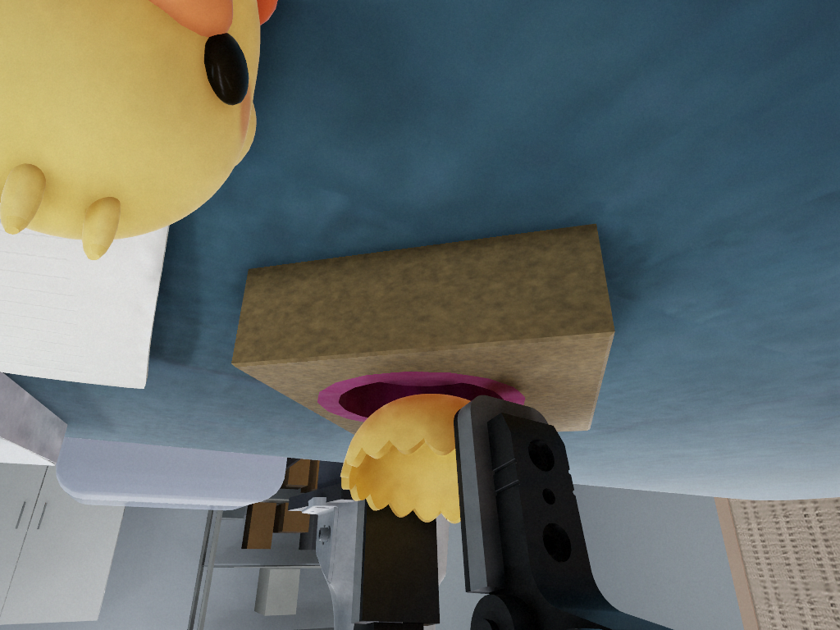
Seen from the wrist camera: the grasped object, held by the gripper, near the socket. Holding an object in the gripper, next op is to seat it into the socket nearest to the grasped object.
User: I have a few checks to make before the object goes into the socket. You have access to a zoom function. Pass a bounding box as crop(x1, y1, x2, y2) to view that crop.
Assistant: crop(270, 230, 640, 600)
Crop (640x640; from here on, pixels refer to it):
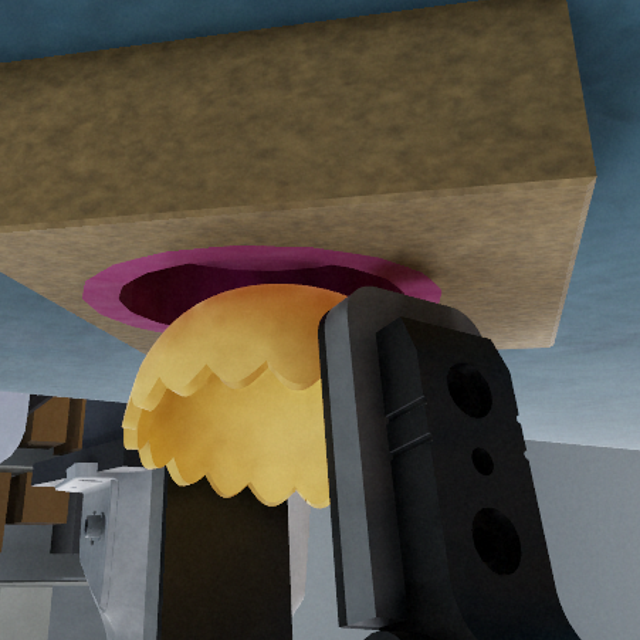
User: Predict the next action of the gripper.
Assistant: Tilt the object's rear end 4° right and 15° away from the camera, pivoting on its leading end. Move the object 5 mm left. Then guide it straight in.
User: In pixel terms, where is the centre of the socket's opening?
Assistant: (261, 302)
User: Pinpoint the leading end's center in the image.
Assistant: (290, 325)
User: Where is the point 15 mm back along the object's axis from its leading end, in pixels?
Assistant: (284, 416)
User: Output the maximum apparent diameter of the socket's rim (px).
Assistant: 284 px
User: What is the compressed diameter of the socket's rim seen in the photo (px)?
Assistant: 76 px
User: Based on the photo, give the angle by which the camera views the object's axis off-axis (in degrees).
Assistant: 61°
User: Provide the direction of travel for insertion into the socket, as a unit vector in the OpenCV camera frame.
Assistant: [0.01, -0.90, 0.43]
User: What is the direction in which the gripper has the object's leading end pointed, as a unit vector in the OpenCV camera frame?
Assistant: [0.08, -0.76, 0.65]
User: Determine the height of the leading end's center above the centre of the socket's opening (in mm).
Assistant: 4 mm
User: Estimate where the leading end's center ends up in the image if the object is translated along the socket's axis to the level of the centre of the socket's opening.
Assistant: (290, 302)
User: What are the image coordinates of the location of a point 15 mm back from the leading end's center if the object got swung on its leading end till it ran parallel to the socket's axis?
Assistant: (290, 424)
